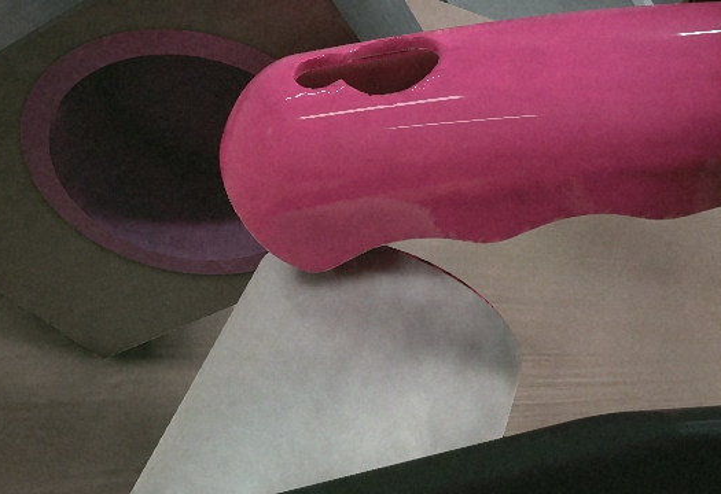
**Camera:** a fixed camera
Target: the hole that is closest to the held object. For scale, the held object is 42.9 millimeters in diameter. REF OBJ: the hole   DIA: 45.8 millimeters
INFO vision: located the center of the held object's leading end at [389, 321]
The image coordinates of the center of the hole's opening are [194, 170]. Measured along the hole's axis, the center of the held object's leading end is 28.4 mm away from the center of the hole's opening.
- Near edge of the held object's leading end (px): [403, 244]
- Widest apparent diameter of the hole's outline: 285 px
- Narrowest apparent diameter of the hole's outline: 200 px
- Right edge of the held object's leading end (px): [518, 373]
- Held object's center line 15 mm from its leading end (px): [353, 407]
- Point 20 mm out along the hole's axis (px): [175, 257]
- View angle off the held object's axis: 62°
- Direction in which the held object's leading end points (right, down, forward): [0.32, -0.77, 0.56]
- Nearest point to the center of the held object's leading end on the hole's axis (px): [166, 300]
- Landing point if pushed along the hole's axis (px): [384, 194]
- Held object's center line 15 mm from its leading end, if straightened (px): [392, 406]

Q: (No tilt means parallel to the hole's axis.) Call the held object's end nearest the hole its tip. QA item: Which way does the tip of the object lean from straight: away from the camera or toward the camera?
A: The tip leans 11° toward the camera.

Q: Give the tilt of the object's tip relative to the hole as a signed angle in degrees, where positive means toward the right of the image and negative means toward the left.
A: +21°

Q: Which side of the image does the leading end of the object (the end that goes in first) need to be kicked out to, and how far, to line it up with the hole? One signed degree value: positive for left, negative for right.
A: 21°

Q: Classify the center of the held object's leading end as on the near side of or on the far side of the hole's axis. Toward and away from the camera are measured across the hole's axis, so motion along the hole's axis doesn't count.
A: Far side
